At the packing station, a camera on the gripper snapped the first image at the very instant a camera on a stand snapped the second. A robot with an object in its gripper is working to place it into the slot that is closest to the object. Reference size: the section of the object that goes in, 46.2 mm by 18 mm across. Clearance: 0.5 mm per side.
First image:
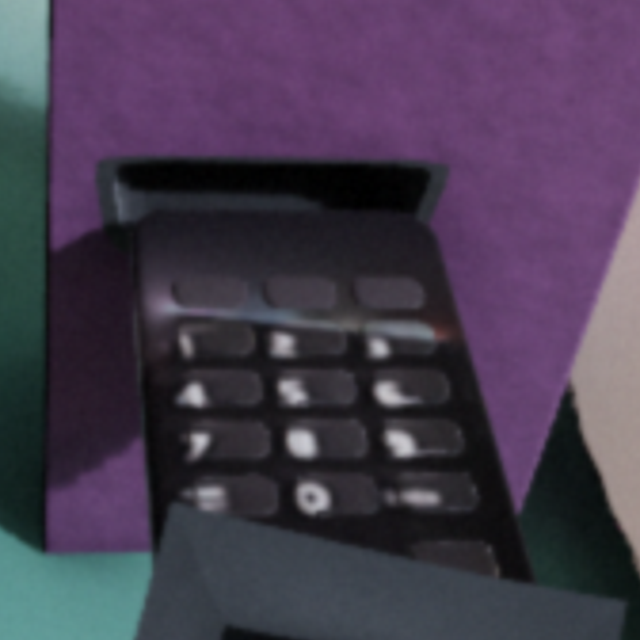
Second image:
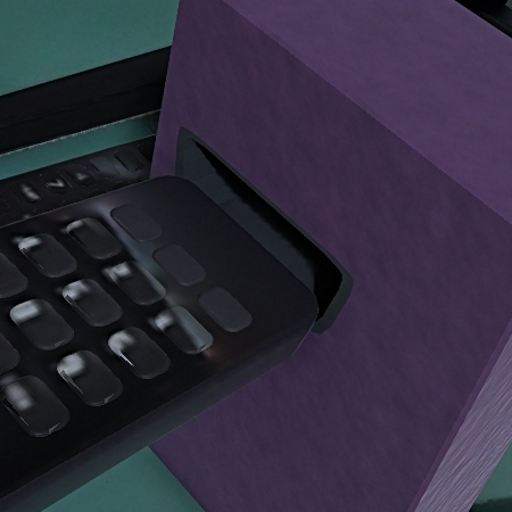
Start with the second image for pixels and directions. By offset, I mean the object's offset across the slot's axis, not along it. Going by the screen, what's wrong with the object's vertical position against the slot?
It's low

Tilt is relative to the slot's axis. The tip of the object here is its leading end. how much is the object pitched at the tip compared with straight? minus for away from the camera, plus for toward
-4°

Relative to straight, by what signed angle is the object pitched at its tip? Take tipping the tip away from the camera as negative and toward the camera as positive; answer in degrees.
-4°

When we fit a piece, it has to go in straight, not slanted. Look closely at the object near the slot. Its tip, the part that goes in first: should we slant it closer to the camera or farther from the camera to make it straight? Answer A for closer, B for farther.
A

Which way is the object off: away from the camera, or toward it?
away
